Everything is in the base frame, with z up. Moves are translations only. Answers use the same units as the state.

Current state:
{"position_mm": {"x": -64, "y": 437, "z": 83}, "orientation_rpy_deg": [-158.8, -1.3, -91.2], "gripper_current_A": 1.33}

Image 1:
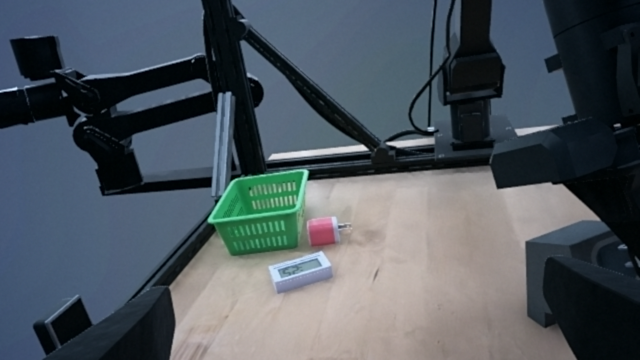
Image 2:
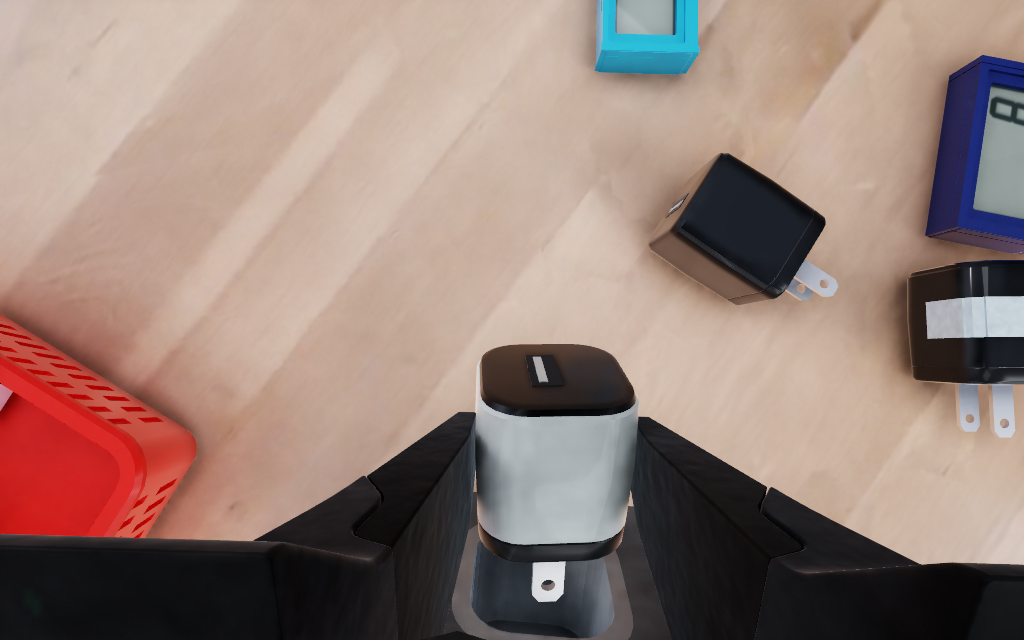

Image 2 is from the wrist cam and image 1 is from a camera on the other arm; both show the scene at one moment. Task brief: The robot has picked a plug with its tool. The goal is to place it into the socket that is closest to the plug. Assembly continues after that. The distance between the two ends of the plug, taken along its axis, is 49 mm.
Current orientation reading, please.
[-158.8, -1.3, -91.2]

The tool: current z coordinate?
83

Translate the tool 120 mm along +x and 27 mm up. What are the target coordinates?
{"x": 56, "y": 437, "z": 110}
